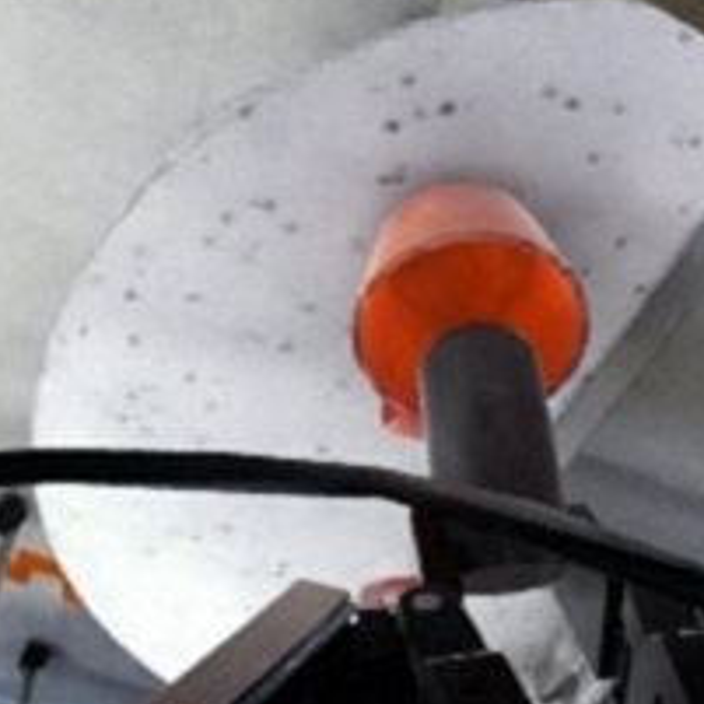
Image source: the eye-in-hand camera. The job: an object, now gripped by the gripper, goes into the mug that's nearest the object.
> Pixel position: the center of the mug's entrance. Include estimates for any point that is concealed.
[472, 338]
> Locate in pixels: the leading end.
[476, 351]
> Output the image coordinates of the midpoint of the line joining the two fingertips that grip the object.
[496, 539]
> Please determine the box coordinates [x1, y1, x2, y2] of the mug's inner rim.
[360, 241, 581, 420]
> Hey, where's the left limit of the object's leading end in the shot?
[423, 358]
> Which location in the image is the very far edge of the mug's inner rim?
[483, 420]
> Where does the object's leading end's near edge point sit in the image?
[472, 321]
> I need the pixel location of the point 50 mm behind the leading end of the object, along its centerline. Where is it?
[504, 558]
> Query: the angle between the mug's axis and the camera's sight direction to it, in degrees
36.8°
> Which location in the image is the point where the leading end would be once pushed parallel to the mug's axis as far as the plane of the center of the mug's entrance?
[474, 339]
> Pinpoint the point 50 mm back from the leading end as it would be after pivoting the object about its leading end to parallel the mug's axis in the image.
[497, 515]
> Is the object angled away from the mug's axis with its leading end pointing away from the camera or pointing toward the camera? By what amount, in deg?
toward, 20.9°
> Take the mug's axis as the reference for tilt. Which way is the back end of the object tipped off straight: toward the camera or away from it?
The back end is tipped away from the camera.
